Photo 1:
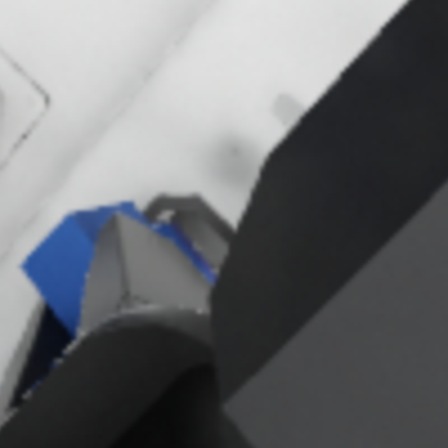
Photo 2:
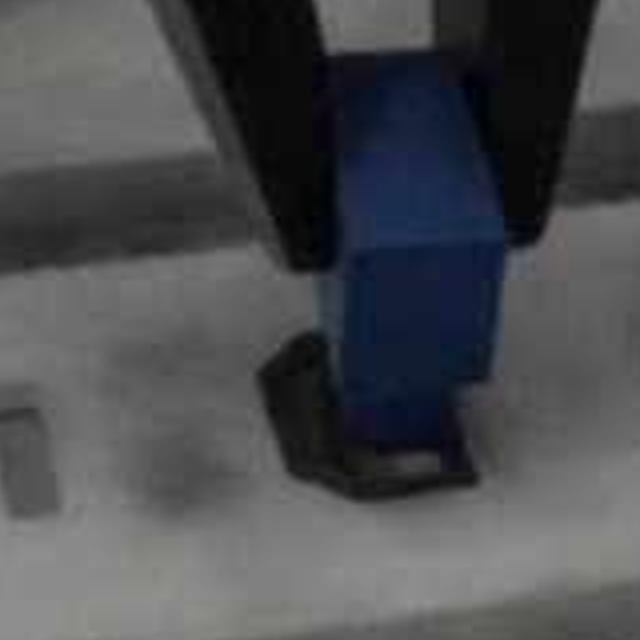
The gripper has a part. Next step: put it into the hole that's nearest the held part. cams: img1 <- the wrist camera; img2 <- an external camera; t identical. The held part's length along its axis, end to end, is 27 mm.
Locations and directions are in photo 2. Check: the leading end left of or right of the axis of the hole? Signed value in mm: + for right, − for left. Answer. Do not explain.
+1.8
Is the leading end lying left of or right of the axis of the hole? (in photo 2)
right
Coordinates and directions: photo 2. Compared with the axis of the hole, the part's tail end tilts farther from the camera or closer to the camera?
closer
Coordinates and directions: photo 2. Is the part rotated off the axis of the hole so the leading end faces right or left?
left
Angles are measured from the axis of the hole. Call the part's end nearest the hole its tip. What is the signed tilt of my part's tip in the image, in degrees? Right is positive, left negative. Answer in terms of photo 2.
-3°
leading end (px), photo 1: (184, 269)
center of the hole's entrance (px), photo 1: (201, 258)
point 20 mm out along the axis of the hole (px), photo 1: (151, 296)
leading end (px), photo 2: (383, 378)
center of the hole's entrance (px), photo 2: (360, 410)
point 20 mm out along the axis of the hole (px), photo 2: (362, 211)
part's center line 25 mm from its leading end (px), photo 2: (403, 160)
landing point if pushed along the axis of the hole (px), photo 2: (382, 411)
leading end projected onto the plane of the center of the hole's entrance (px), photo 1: (192, 263)
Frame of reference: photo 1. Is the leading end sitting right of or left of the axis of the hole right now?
left
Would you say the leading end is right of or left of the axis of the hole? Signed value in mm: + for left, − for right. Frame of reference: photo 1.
+1.5
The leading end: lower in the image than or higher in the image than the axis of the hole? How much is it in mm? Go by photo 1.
lower, 1.0 mm
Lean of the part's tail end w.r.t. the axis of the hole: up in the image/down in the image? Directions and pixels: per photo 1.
up
